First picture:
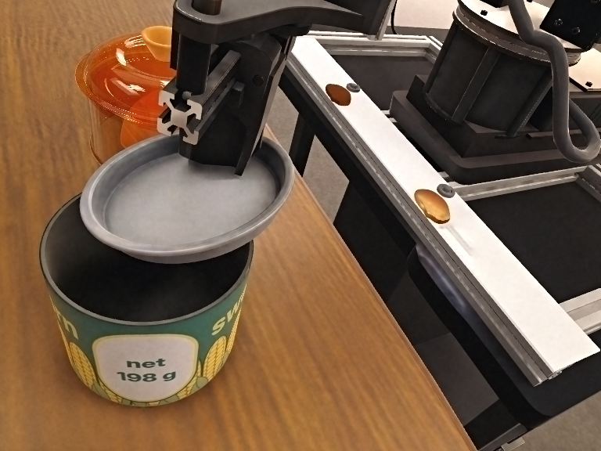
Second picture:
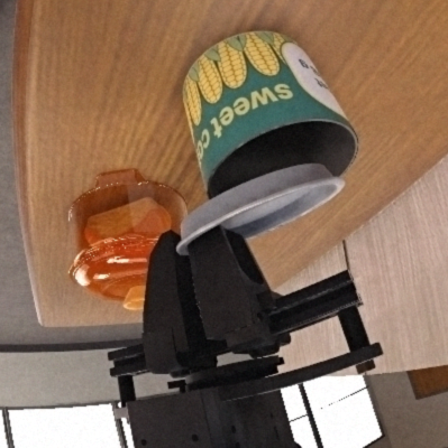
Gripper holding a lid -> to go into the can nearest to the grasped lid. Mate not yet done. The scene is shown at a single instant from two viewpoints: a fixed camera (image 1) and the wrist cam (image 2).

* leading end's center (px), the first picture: (195, 199)
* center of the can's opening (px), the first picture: (154, 239)
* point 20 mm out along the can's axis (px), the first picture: (153, 193)
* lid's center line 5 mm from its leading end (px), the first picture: (192, 186)
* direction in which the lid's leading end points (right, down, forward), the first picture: [0.04, 0.75, 0.67]
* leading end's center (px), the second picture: (254, 201)
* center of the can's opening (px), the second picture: (285, 173)
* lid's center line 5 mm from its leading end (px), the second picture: (259, 213)
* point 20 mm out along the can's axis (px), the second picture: (302, 216)
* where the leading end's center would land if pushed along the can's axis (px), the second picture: (247, 180)
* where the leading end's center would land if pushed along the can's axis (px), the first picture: (193, 219)
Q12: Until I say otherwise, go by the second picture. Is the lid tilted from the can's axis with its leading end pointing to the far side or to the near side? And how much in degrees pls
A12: 15.2 degrees to the near side
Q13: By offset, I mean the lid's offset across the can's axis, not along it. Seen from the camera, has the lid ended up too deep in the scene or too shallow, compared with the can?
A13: Too shallow
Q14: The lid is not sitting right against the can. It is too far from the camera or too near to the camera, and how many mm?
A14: Too near to the camera, by 5.1 mm.
